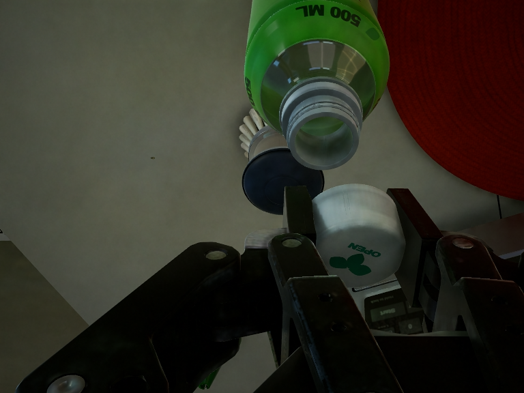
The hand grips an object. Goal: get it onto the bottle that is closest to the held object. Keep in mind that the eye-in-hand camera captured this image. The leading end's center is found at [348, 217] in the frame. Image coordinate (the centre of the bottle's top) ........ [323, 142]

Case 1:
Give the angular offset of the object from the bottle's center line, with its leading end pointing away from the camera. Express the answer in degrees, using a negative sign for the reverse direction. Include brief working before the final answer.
If it were straight, the object would be seen about 41° from end-on
It's seen about 46° from end-on
Its back end leans 46 - 41 = 5° away from the camera, so its leading end points toward the camera
Final answer: -5

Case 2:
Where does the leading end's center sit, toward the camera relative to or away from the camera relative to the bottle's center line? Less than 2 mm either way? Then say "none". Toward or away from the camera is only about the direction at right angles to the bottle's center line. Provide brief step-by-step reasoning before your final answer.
Leading end at [348, 217], bottle at [323, 142]
Gap along the axis ≈ 35.2 mm
Pushed straight on, it lands at [339, 154]
Its miss has a component of 14.4 px away from the camera
Scale that way ≈ 2.29 px/mm
Offset = 14.4 / 2.29 = 6.3 mm
Final answer: away

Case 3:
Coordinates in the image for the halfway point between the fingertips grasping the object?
[344, 215]

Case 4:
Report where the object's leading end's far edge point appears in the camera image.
[352, 248]

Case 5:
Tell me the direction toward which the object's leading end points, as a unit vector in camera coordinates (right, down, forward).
[-0.01, -0.68, 0.73]

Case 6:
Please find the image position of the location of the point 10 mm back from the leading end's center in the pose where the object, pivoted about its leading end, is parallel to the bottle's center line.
[352, 238]

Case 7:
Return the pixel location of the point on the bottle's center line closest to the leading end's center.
[330, 203]

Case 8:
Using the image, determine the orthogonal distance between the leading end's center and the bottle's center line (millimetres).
8.0 mm
